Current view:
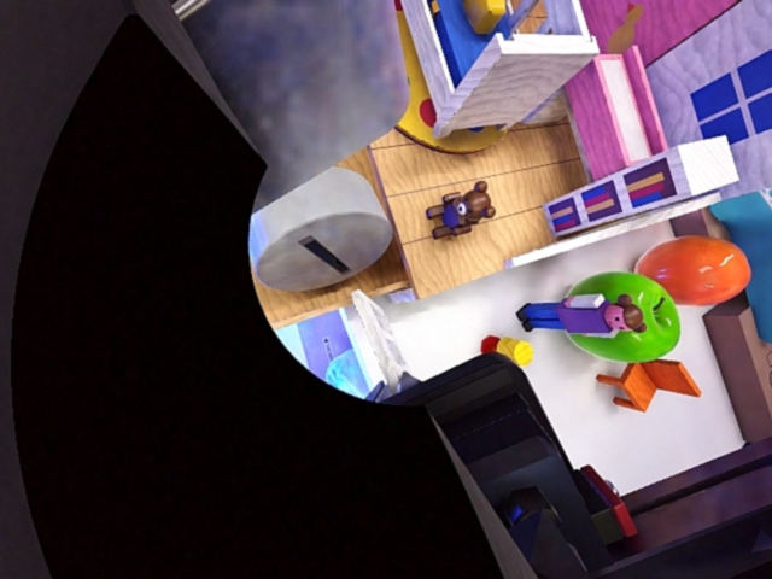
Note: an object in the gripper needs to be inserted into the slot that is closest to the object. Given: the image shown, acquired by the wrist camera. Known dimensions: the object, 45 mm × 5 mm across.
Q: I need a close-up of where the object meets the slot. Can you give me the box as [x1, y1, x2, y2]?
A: [270, 240, 460, 430]
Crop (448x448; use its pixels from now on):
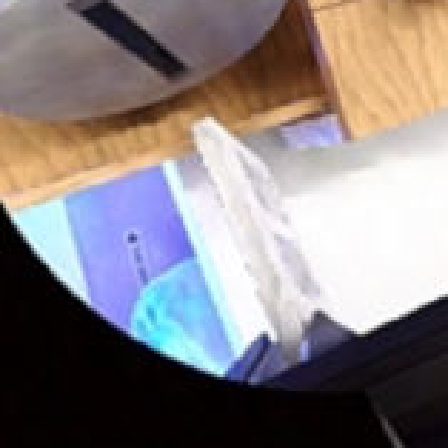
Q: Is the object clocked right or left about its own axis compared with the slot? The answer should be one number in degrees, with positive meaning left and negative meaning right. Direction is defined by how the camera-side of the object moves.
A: 0.1
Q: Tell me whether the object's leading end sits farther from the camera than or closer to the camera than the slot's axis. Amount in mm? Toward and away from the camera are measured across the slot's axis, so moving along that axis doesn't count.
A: 18 mm farther
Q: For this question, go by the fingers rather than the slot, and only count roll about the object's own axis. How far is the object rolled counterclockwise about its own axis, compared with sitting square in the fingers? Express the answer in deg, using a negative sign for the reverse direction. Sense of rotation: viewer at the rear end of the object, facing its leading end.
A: -0.1
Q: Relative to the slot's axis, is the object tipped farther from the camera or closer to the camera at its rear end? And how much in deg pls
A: 6.2° closer
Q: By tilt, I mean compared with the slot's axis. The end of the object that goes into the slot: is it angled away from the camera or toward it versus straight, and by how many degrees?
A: Away from the camera, 6.2°
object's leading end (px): x=232, y=147
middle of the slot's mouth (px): x=140, y=44
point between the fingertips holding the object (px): x=303, y=341
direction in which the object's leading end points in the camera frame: [-0.40, -0.83, 0.38]
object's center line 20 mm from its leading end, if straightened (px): x=264, y=224
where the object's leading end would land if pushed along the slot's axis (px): x=194, y=58
